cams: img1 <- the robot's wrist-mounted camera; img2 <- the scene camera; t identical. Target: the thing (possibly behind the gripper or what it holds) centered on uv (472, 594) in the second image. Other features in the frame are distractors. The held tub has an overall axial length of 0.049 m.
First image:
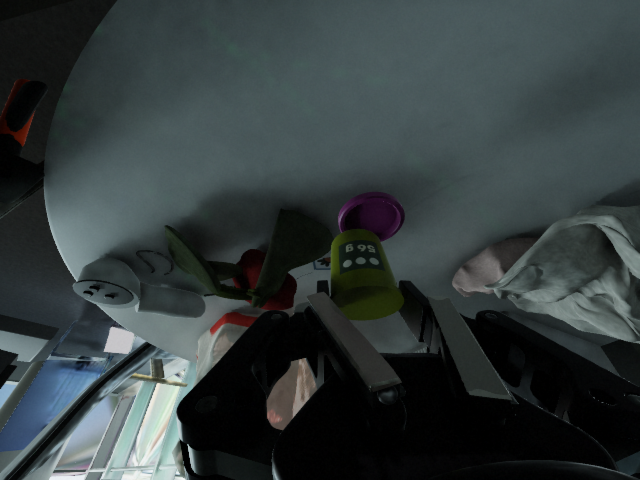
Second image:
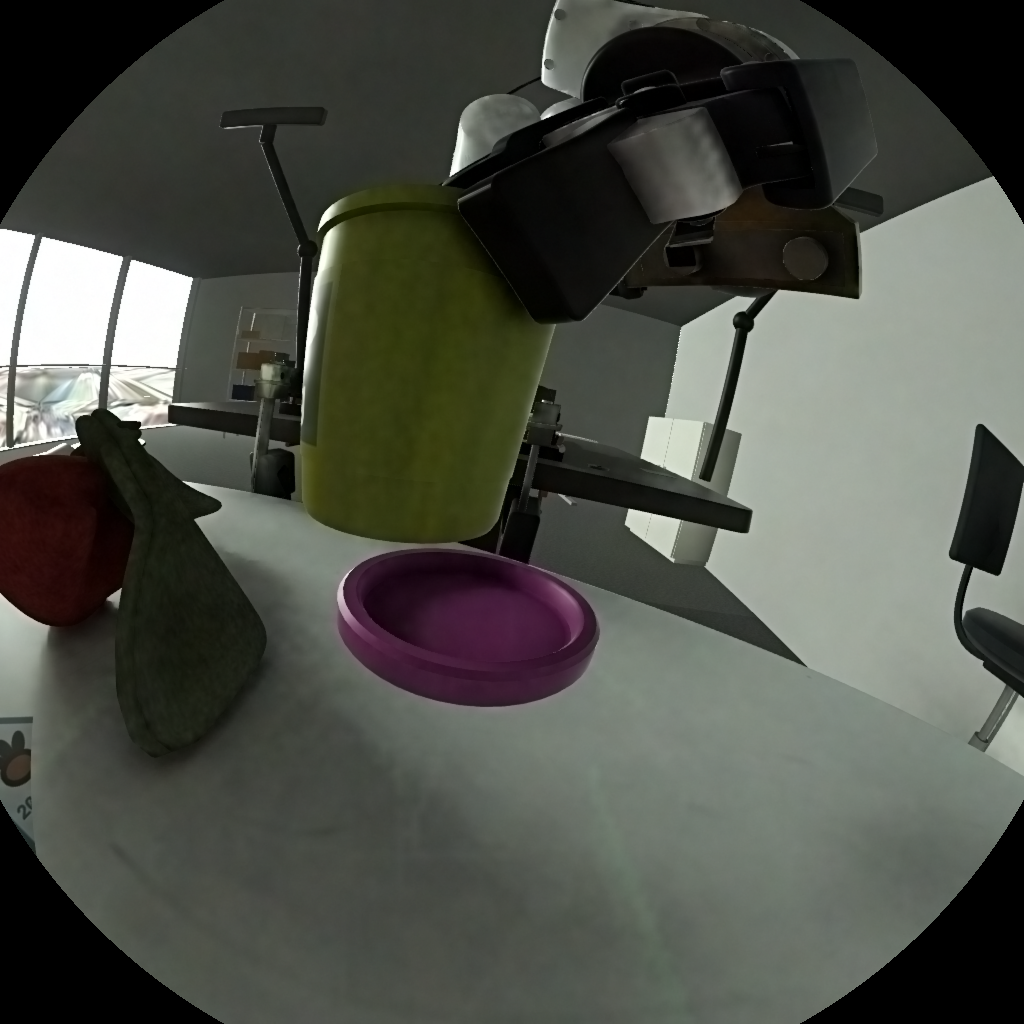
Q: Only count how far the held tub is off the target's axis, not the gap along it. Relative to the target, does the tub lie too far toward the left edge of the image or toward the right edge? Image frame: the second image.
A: It lies too far toward the left edge.
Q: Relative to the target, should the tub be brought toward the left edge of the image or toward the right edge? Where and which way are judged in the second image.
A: It should be brought toward the right edge.
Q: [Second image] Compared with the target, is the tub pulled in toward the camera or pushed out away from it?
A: Pushed out
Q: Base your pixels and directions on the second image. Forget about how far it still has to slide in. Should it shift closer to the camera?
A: Yes
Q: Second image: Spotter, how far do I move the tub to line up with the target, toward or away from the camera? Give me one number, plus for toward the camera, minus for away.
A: +4.5 mm
